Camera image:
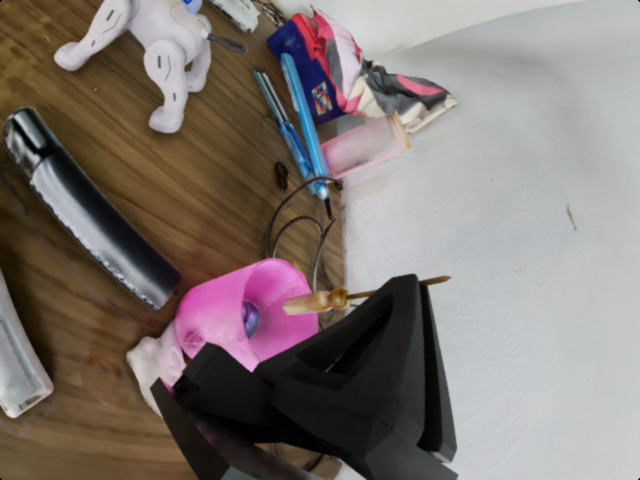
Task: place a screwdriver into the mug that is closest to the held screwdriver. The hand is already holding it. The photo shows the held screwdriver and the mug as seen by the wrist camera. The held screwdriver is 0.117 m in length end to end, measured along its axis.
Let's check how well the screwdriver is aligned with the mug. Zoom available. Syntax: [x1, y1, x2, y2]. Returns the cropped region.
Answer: [200, 180, 440, 420]
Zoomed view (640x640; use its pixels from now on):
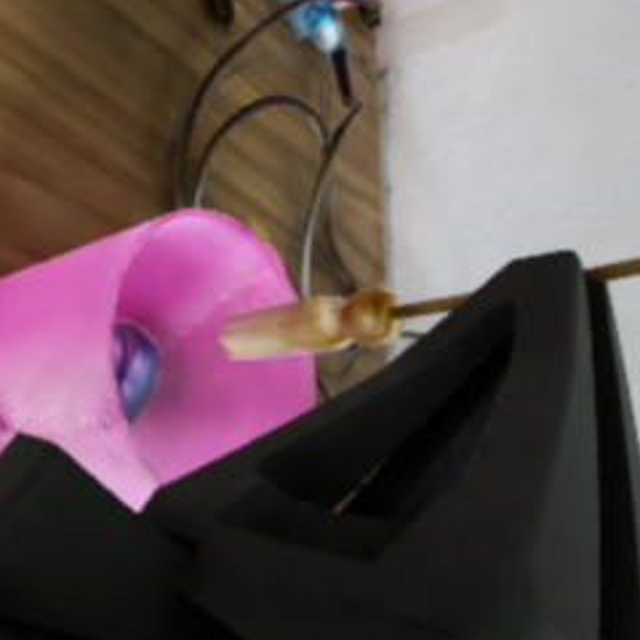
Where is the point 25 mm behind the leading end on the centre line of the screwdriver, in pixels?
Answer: [294, 328]
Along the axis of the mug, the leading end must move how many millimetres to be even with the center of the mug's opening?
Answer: 3.1 mm
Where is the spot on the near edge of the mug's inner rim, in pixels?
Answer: [115, 379]
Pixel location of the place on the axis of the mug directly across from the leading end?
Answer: [235, 359]
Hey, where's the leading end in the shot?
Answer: [232, 337]
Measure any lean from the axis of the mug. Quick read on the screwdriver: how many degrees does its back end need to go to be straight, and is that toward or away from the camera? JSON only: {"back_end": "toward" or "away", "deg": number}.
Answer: {"back_end": "away", "deg": 15}
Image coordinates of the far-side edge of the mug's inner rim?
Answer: [307, 344]
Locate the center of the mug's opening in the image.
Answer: [226, 360]
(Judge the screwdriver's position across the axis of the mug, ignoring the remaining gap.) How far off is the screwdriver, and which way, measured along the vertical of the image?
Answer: 5.7 mm toward the top
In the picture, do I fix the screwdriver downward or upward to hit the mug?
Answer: Fix it downward in the picture.
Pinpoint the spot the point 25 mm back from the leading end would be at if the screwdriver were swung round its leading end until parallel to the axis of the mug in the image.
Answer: [311, 322]
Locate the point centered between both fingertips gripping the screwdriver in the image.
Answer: [557, 268]
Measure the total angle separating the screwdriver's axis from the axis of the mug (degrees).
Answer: 15°
